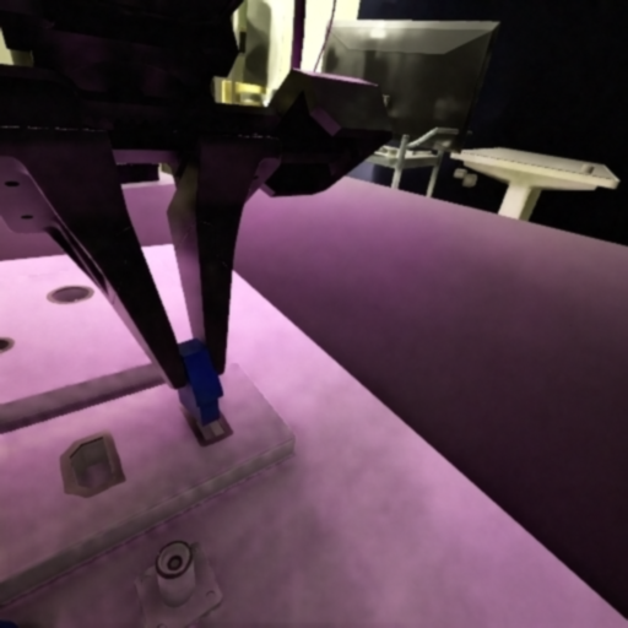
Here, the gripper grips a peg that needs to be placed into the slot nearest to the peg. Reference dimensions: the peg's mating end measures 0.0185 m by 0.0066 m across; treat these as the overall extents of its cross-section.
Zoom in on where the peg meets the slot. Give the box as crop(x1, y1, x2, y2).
crop(110, 300, 290, 480)
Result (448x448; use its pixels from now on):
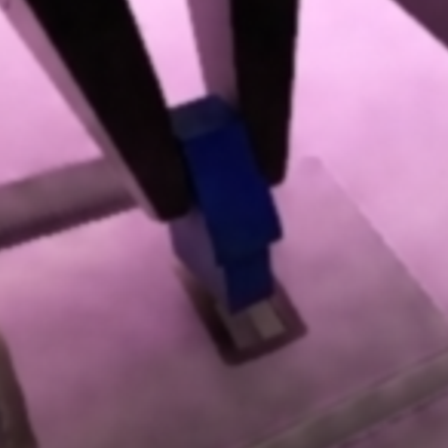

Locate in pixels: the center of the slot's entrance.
(237, 294)

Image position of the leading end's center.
(222, 273)

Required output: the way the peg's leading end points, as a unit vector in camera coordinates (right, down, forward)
[-0.01, 0.92, 0.40]

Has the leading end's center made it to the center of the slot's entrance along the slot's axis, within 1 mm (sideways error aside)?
No

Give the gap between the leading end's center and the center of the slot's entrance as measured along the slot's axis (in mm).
6 mm

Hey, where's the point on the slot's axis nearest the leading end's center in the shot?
(236, 266)

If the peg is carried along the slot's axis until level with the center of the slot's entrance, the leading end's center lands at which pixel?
(223, 301)

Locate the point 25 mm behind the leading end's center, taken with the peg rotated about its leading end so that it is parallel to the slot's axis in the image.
(216, 134)

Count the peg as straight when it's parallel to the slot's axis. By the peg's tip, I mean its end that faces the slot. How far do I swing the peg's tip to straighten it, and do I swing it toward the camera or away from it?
8°, away from the camera

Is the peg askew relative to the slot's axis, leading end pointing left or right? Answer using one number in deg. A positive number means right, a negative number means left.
5

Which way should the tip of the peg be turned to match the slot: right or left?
Left

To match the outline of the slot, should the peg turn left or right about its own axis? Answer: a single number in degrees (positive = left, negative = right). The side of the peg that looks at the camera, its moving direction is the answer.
6

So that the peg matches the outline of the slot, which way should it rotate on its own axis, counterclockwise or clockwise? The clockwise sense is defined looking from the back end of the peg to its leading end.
Clockwise

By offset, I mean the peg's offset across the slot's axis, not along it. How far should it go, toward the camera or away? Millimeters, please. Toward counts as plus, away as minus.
-1 mm

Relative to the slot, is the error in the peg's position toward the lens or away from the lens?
Toward the lens

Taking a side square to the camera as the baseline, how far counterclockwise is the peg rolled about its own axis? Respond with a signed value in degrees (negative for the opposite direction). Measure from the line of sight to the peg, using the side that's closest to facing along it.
21

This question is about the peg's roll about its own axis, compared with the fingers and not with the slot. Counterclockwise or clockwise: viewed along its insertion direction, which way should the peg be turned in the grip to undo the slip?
It should be turned clockwise in the grip.

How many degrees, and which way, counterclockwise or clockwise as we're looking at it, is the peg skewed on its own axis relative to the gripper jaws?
7 degrees counterclockwise
